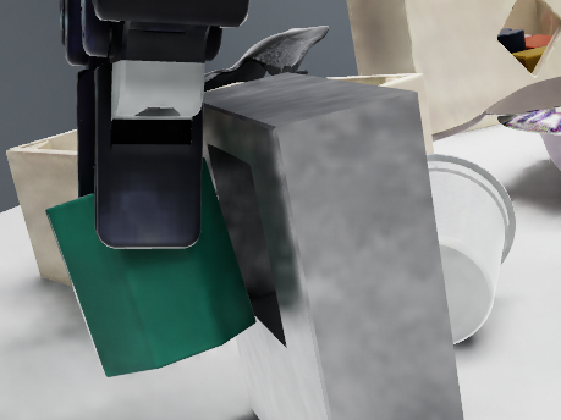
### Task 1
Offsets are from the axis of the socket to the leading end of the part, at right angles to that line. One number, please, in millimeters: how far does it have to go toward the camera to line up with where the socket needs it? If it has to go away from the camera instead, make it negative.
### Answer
+9 mm
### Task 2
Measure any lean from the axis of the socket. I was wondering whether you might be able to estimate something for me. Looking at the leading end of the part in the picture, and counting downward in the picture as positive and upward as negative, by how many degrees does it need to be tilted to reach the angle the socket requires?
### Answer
+3.3°
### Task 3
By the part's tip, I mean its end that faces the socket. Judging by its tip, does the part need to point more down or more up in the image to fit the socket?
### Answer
down
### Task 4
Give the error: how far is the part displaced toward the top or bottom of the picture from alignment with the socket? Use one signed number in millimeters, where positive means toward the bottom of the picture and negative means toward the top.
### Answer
-1 mm
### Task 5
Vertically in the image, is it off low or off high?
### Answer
High
